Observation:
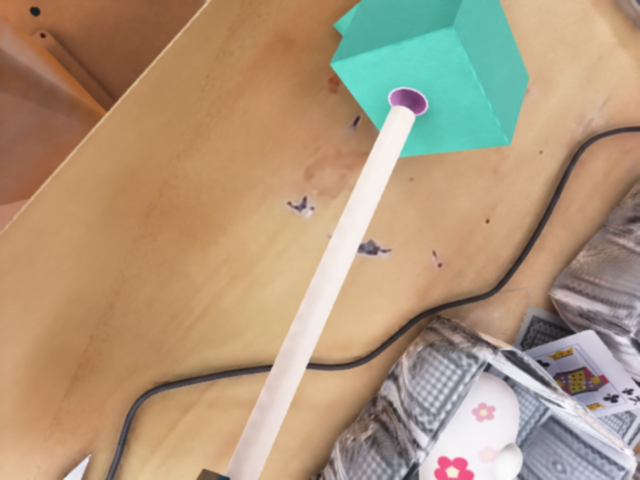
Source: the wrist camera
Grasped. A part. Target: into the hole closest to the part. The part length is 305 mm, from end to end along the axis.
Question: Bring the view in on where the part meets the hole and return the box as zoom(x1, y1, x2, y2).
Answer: zoom(330, 60, 460, 190)
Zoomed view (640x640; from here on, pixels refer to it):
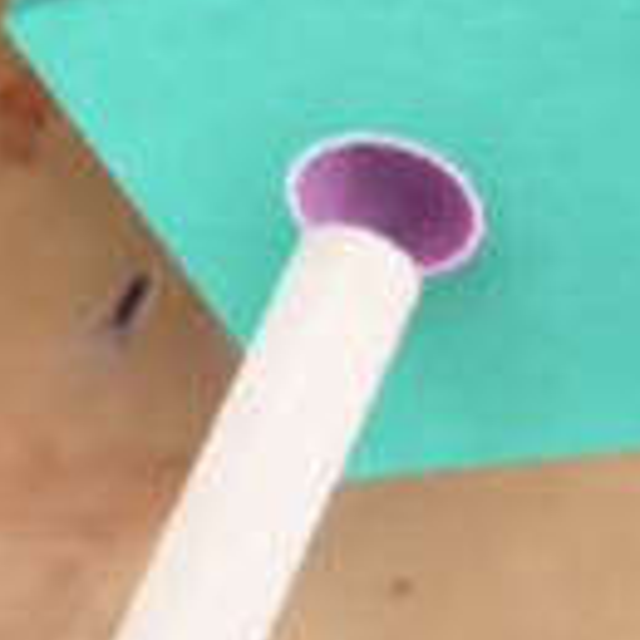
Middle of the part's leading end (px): (359, 265)
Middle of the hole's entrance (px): (383, 207)
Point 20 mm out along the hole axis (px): (309, 392)
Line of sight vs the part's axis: 57 degrees
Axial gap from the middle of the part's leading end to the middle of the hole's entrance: 6.9 mm
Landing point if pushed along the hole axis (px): (384, 202)
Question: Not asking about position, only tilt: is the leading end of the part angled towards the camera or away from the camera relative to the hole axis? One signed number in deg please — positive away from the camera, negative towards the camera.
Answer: -6
